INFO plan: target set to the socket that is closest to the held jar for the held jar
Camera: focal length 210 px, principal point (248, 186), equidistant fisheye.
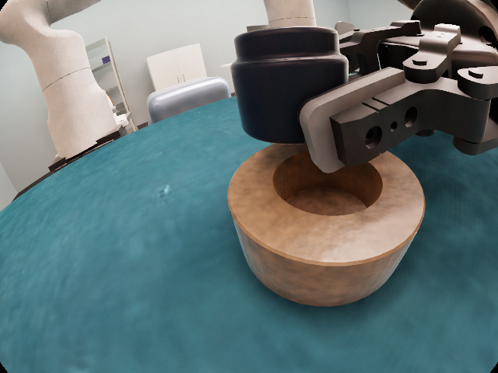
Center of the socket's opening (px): (328, 175)
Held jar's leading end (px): (294, 122)
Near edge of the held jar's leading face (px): (290, 146)
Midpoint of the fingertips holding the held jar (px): (293, 112)
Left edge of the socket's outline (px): (273, 175)
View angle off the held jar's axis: 69°
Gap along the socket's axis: 0.016 m
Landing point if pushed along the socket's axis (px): (296, 158)
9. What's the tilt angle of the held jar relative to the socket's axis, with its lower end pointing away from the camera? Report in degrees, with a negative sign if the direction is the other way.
1
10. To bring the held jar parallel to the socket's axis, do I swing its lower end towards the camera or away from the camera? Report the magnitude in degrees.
1° towards
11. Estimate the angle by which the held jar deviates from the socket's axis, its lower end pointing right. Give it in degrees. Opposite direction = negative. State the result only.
-1
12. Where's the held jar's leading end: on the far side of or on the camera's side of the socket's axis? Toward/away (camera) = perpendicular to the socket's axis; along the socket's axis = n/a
Far side
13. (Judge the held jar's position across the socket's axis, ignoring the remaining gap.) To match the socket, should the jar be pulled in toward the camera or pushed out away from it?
Pulled in
